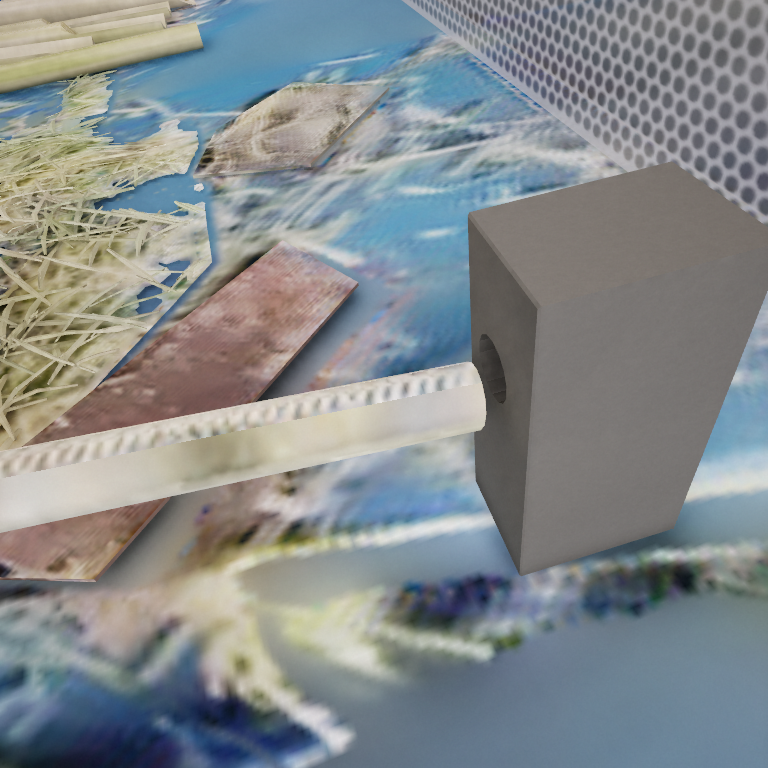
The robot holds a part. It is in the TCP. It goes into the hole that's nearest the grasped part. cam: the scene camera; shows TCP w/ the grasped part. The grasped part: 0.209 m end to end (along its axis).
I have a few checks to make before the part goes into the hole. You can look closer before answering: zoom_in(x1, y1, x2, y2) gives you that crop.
zoom_in(220, 210, 570, 560)
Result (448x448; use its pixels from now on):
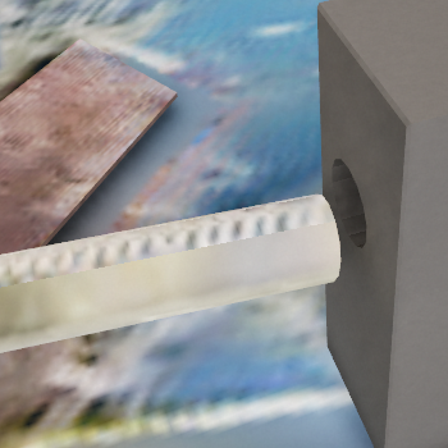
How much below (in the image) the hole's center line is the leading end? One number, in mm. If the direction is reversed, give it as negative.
5.5
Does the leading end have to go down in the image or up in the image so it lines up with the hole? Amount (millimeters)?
up, 5.5 mm
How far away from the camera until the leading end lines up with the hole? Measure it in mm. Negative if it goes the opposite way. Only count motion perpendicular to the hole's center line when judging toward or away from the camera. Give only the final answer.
2.5
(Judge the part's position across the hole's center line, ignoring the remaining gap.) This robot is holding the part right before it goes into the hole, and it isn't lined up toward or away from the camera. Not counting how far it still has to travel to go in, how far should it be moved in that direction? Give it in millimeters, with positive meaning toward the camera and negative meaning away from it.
-2.5 mm
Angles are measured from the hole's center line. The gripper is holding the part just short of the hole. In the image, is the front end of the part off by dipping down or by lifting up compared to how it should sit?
down
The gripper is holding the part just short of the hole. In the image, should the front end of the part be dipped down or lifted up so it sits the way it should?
up
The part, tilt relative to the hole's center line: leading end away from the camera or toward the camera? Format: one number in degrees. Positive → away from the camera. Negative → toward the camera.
5
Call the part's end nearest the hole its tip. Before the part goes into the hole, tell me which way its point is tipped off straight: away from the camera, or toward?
Away
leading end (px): x=325, y=237
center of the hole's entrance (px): x=348, y=203
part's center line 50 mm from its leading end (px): x=81, y=286
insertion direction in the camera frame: [0.96, -0.26, 0.10]
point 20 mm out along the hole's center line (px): x=256, y=228
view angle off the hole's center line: 74 degrees
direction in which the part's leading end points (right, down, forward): [0.97, -0.19, 0.18]
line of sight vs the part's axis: 72 degrees
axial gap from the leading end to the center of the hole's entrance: 7.2 mm
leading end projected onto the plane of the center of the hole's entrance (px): x=359, y=228
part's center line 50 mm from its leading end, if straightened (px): x=86, y=304
